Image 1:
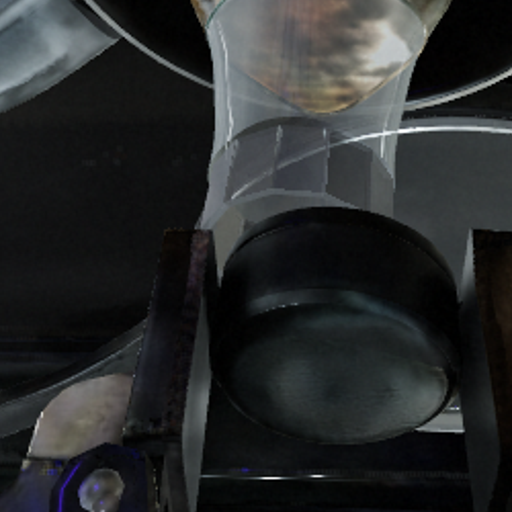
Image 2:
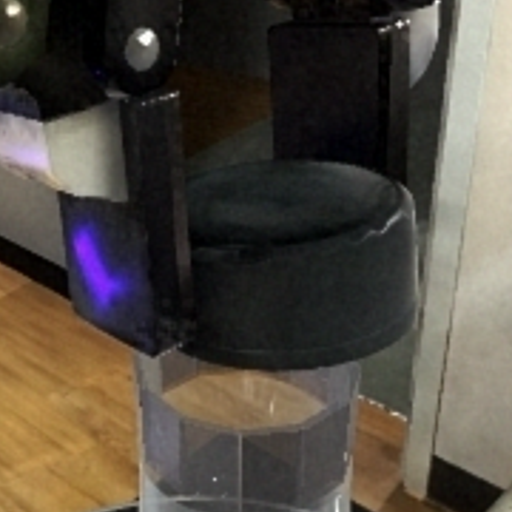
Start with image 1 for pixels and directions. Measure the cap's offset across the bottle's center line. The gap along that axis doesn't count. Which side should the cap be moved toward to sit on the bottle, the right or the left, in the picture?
left
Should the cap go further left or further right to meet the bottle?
left
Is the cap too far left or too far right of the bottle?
right
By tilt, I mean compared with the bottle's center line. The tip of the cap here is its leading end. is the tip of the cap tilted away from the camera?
yes
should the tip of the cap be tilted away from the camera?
no
